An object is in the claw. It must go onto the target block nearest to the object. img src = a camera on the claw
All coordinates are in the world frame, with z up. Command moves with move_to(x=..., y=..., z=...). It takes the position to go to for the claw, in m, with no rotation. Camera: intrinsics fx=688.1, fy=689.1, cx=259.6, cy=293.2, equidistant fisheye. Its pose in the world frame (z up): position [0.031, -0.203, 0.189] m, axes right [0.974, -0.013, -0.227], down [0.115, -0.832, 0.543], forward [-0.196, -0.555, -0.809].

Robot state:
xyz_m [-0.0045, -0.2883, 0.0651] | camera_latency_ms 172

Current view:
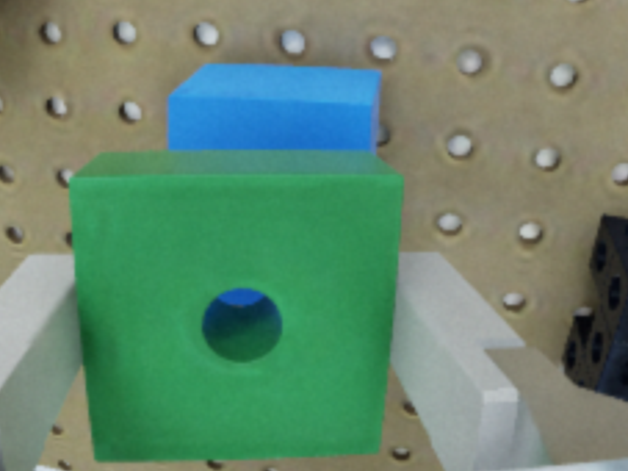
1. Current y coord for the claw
-0.2883

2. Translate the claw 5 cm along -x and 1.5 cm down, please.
move_to(x=-0.0545, y=-0.2883, z=0.0501)
